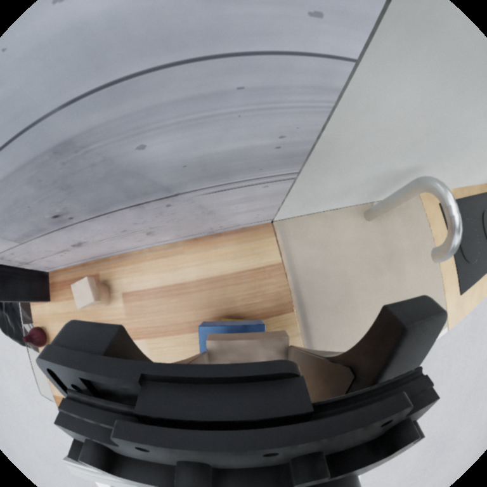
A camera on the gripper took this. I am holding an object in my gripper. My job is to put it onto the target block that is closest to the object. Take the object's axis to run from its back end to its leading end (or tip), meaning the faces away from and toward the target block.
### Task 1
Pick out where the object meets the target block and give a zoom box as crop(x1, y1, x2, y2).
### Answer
crop(150, 240, 320, 410)
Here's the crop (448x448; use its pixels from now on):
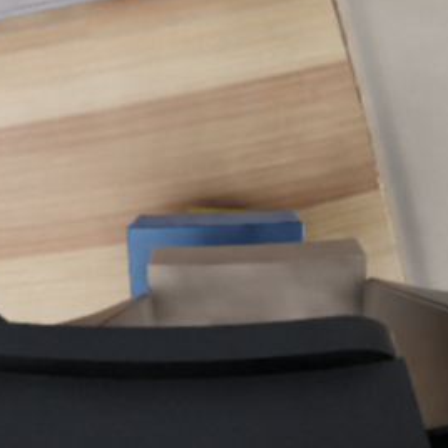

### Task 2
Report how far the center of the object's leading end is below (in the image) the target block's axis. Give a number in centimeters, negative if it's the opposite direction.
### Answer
0.13

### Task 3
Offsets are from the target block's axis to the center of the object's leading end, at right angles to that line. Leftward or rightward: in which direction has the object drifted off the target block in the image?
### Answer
Rightward

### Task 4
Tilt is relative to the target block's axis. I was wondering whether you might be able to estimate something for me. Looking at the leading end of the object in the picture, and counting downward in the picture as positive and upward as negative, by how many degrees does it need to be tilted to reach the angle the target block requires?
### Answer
+9°
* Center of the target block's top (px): (216, 266)
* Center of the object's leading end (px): (256, 287)
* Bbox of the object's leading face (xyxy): [152, 237, 357, 329]
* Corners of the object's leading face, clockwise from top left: (152, 246), (357, 237), (355, 320), (158, 329)

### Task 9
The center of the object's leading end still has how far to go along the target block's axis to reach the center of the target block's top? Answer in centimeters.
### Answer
Hard to tell from nearly end-on: about 0.40 to 2.40 cm. A look from the side would help.
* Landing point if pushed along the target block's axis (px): (253, 270)
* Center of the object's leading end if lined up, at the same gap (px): (215, 283)
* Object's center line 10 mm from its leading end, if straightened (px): (258, 297)
